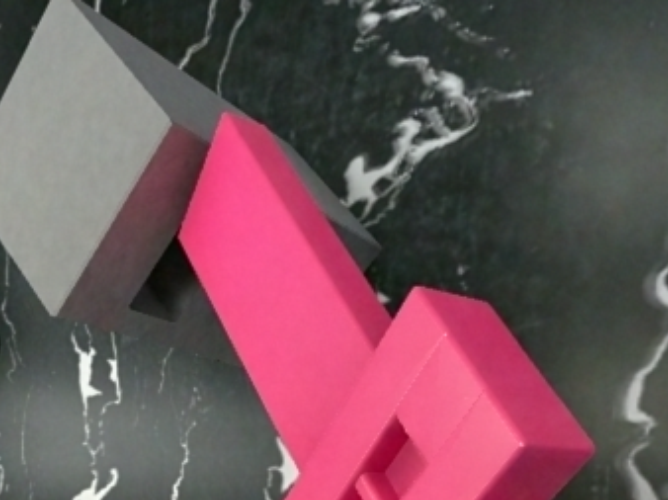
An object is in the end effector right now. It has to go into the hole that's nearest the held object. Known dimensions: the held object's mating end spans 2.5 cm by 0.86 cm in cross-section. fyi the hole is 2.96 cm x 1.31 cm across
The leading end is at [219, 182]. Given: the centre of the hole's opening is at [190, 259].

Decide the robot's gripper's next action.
Tilt the object's rear end 7° right and 9° farther from the camera, pivoting on its leading end. Turn it 16° clockwise, as seen from its rear end. Shift the object 13.6 mm left and 13.7 mm farther from the camera. Then guide it straight in.
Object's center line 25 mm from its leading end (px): [269, 268]
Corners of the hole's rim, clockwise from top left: [206, 185], [253, 210], [175, 323], [127, 308]
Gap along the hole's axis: 4.0 mm
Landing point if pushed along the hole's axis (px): [208, 169]
